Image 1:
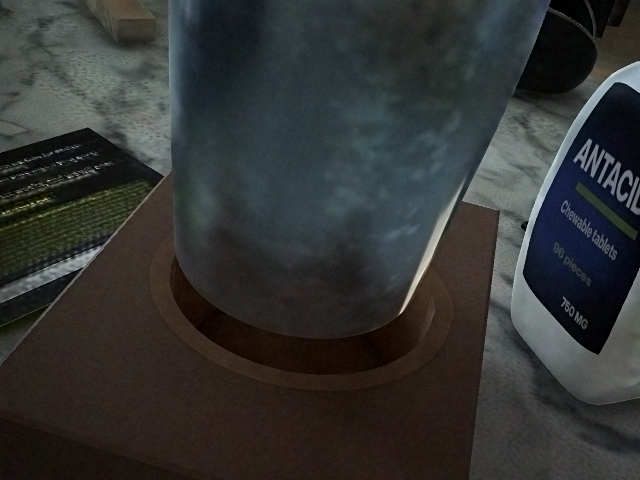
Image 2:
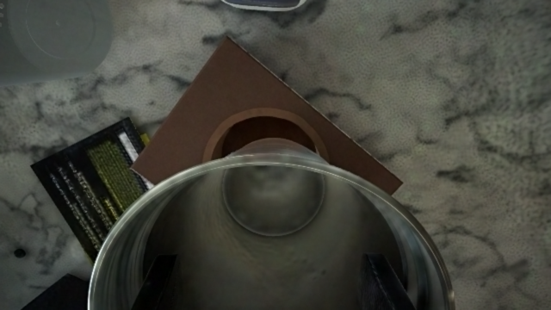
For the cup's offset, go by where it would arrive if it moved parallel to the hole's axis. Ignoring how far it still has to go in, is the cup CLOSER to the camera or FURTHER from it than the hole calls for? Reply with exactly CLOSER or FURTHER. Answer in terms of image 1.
CLOSER

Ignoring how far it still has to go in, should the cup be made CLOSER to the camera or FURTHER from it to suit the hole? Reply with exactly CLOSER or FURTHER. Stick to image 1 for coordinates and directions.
FURTHER

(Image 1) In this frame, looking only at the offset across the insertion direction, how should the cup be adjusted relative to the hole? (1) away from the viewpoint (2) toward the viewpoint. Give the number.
1

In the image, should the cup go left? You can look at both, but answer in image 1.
No
